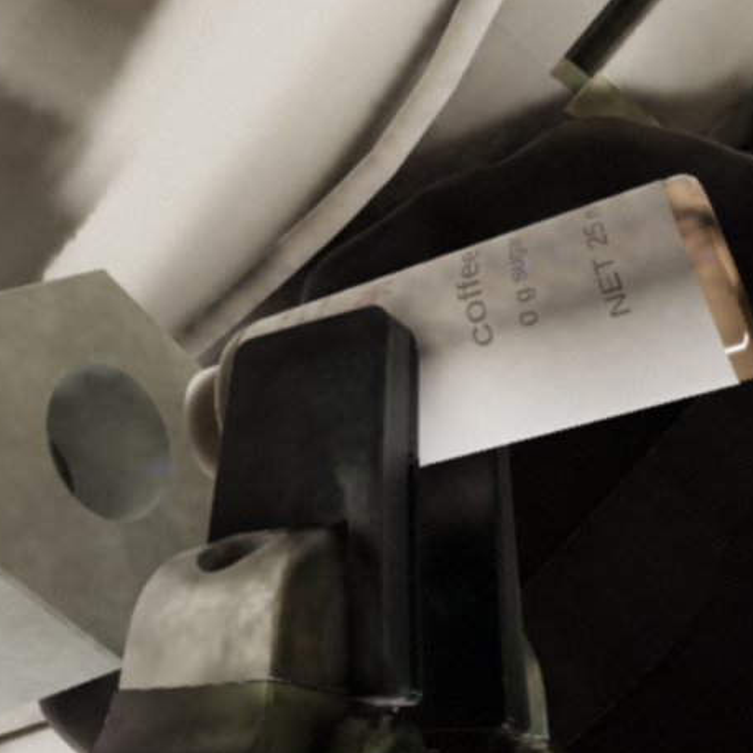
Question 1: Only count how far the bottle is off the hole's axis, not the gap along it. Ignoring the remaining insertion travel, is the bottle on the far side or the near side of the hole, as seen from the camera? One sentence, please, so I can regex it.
It is on the near side.

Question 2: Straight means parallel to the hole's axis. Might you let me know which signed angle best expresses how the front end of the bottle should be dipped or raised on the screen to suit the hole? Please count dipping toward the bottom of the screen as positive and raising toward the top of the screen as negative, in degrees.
+8°

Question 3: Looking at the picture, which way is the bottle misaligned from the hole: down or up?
Down

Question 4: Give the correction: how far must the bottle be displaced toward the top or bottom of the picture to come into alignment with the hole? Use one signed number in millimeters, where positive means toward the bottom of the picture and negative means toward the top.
-5.2 mm

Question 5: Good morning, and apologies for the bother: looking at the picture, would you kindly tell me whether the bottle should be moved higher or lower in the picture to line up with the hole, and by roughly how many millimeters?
Higher, by 5.2 mm
